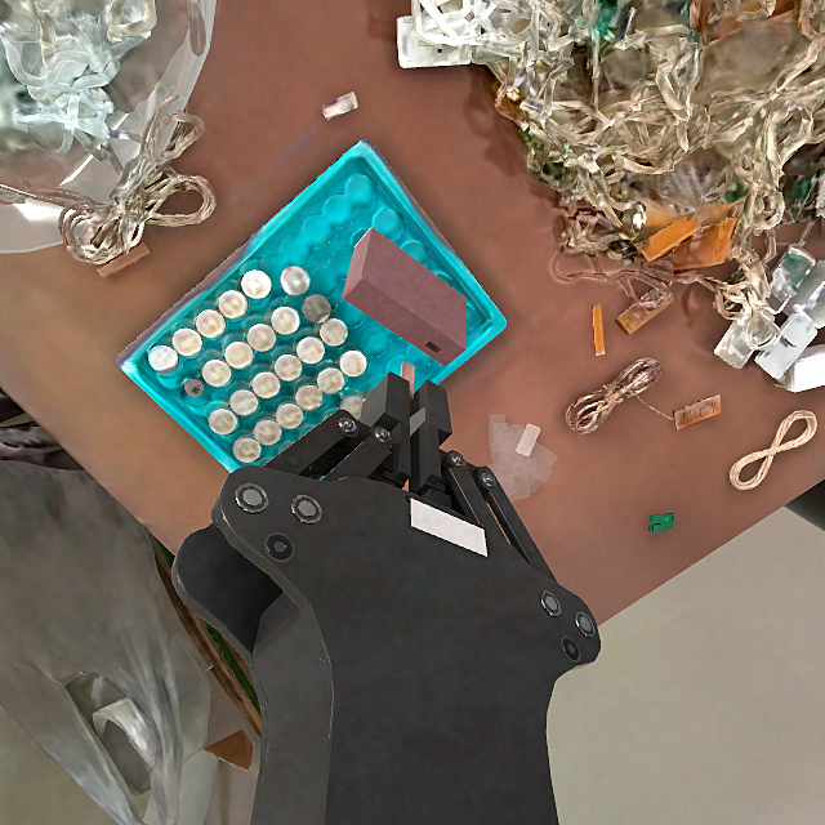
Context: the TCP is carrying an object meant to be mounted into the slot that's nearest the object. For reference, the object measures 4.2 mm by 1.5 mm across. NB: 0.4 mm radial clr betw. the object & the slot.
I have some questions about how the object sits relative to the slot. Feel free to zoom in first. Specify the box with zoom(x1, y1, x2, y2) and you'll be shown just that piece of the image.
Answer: zoom(320, 290, 450, 420)
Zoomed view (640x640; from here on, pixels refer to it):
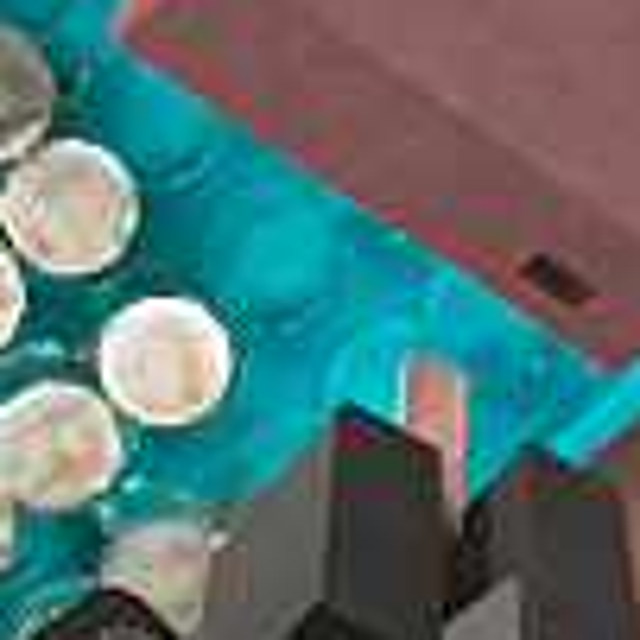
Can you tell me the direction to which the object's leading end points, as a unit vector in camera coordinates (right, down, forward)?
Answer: [0.04, -0.72, 0.70]
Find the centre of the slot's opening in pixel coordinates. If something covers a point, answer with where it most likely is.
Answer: (559, 281)
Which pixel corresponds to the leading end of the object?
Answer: (434, 367)
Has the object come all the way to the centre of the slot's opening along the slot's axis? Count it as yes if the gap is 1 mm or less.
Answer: No
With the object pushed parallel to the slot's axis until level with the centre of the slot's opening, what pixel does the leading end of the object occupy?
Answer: (439, 327)
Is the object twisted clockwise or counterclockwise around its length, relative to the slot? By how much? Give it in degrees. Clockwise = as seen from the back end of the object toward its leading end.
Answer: Can't tell exactly from this view: somewhere between 1° counterclockwise and 32° counterclockwise. I'd look again from closer, or from another side.
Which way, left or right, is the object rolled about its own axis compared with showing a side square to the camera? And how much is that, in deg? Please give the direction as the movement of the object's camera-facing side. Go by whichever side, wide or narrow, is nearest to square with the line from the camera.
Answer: Hard to tell from this view: somewhere between 12° right and 42° right. I'd look again from closer, or from another side.
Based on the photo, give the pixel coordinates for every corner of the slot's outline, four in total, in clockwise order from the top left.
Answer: (518, 271), (541, 251), (599, 291), (576, 311)
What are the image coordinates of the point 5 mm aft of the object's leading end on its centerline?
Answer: (431, 419)
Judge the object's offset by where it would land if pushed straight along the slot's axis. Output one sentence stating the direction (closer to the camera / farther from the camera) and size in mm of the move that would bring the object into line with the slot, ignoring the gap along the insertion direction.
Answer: Move it 5 mm closer to the camera.
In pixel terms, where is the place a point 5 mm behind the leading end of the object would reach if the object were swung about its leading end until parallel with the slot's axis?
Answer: (429, 421)
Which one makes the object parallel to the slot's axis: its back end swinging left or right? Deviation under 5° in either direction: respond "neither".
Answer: neither
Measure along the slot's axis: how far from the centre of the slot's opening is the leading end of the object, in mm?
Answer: 4 mm
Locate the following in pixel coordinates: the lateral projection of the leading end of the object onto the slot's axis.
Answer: (556, 321)
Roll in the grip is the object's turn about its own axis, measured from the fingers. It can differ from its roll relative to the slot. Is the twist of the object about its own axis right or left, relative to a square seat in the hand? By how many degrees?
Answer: Unclear from this view: somewhere between 35° left and 4° left. A closer look or another angle would help.
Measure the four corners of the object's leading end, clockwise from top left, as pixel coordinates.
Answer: (409, 349), (469, 370), (460, 385), (400, 365)
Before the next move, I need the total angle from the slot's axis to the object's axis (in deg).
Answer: 3°
